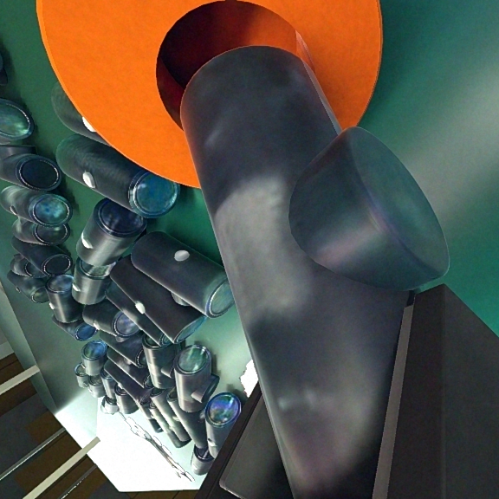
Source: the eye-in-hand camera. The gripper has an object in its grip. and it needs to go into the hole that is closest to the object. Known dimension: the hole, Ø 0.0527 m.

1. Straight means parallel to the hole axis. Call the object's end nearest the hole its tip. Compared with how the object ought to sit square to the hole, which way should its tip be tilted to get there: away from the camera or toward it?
Away from the camera
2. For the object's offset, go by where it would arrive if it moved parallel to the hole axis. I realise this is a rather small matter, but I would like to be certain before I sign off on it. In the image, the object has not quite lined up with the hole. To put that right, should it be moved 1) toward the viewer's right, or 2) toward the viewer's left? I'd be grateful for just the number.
2
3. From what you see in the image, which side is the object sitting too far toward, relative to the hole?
The right
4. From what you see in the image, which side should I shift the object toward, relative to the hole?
The left
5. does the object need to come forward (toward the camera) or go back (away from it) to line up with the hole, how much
forward, 1.8 mm
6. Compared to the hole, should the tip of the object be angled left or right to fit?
Right.
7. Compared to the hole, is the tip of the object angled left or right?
Left.
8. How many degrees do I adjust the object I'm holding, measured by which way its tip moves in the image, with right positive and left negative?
5°
